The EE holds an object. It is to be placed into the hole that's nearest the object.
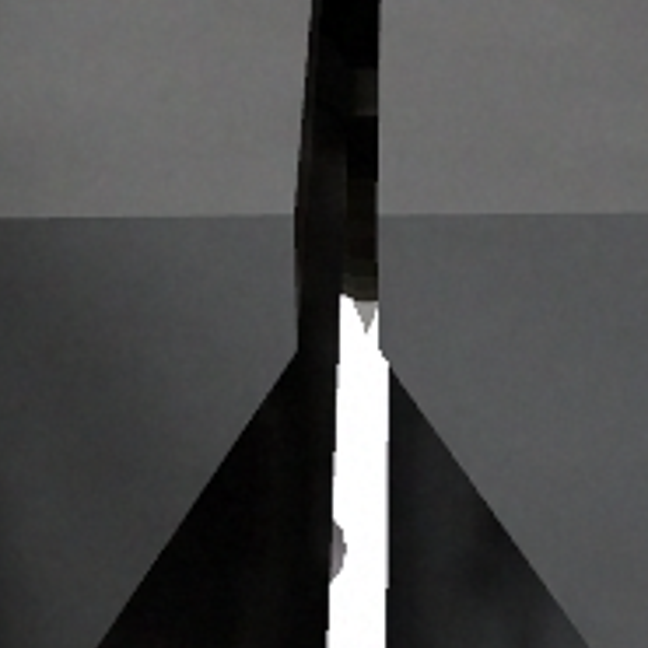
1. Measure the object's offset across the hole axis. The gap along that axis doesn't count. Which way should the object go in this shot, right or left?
It should go left.
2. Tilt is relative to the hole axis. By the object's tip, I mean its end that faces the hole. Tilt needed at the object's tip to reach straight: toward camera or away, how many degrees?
Away, 4°
